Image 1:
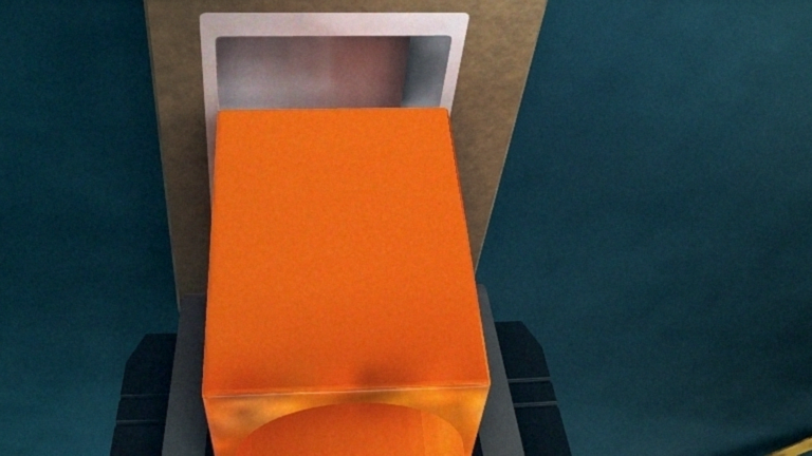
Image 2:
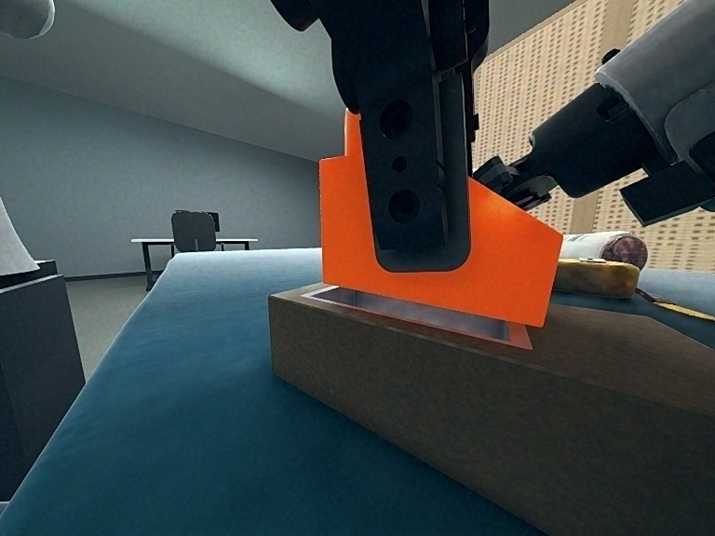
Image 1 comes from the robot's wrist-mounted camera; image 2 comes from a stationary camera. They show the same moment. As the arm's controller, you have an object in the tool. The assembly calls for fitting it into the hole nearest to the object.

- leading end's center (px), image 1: [333, 251]
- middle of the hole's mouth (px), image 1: [324, 201]
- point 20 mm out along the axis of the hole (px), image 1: [338, 307]
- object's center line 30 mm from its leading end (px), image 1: [340, 430]
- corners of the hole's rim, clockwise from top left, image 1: [214, 36], [452, 35], [401, 316], [228, 326]
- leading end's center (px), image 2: [418, 287]
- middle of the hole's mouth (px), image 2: [401, 300]
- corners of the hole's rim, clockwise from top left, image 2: [309, 296], [354, 282], [505, 304], [511, 342]
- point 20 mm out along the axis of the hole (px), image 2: [404, 244]
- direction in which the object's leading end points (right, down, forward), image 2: [-0.01, 0.97, 0.23]
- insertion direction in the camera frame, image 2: [-0.01, 0.99, 0.15]
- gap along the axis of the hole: 5.5 mm
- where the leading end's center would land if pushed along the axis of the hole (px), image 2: [417, 302]
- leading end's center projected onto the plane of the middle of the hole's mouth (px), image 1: [329, 224]

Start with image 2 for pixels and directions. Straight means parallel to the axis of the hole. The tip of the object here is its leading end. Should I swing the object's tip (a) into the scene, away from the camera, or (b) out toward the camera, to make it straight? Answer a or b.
b

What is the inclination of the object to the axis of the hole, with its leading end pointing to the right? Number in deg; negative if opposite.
-1

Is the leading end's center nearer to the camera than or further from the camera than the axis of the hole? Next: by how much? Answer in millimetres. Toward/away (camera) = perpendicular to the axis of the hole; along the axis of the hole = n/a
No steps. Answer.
nearer, 0.8 mm

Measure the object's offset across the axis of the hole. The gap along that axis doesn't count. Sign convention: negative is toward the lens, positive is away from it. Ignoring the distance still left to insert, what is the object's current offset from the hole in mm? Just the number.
-0.8

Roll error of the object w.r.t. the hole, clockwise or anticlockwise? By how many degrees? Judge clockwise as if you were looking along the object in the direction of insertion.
anticlockwise, 3°
